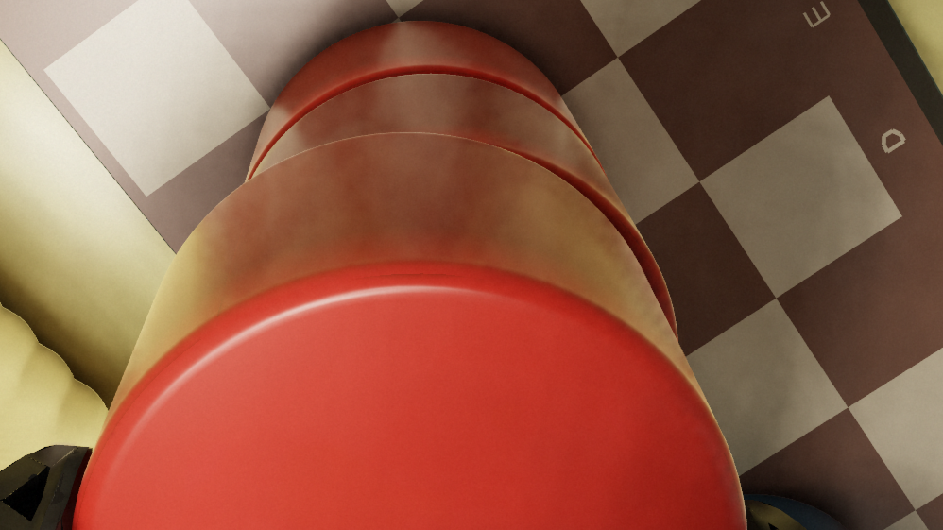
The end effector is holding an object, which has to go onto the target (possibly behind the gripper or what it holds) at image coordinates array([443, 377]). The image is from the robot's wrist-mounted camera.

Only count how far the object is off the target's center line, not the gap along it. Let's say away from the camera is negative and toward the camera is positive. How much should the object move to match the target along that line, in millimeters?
-4.9 mm

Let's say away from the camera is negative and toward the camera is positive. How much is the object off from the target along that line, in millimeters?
+4.9 mm

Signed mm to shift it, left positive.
-4.0 mm

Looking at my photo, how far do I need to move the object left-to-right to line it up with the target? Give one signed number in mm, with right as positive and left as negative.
+4.0 mm

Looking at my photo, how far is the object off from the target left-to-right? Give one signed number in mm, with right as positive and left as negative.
-4.0 mm
